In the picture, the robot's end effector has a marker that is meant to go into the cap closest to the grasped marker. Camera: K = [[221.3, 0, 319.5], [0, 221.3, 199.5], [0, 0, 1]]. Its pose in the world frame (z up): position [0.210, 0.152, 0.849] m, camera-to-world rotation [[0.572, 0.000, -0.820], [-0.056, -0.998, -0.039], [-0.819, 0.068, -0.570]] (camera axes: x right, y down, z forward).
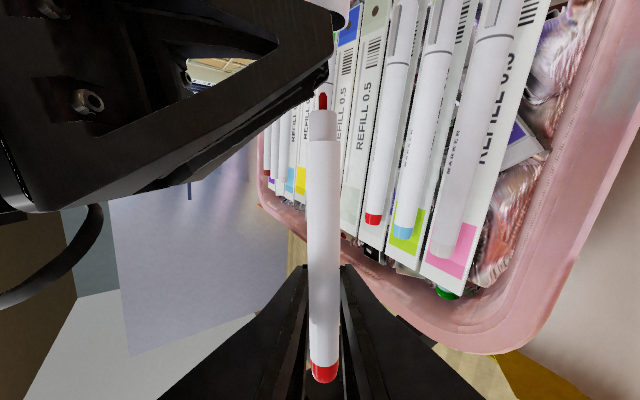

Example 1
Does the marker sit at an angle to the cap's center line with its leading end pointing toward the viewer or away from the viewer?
away
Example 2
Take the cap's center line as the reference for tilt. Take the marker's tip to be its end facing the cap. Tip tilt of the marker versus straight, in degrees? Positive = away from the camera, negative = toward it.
+3°
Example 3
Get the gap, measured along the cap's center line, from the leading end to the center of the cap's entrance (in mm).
19 mm
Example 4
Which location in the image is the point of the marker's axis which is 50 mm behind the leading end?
(323, 225)
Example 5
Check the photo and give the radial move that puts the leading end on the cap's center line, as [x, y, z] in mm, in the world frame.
[4.8, -0.9, 3.6]
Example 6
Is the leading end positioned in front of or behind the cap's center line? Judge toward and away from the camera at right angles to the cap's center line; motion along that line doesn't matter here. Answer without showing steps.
behind
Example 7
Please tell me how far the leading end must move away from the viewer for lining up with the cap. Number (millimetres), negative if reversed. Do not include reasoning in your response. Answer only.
-6
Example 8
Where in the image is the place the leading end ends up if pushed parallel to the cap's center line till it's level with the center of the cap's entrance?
(327, 32)
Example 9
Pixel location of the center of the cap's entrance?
(327, 21)
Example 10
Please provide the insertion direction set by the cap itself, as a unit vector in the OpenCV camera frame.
[0.08, -0.98, -0.19]
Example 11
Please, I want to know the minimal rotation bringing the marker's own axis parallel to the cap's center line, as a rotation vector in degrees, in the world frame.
[-2, 0, -5]
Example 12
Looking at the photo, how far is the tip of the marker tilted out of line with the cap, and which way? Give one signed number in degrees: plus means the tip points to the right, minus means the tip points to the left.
-5°
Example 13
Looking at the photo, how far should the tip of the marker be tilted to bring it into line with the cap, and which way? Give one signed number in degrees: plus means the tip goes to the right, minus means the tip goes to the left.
5°
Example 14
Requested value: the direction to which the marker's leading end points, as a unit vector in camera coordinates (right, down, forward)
[-0.01, -0.99, -0.15]
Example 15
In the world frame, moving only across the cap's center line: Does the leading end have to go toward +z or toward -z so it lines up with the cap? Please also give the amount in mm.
+z, 4 mm
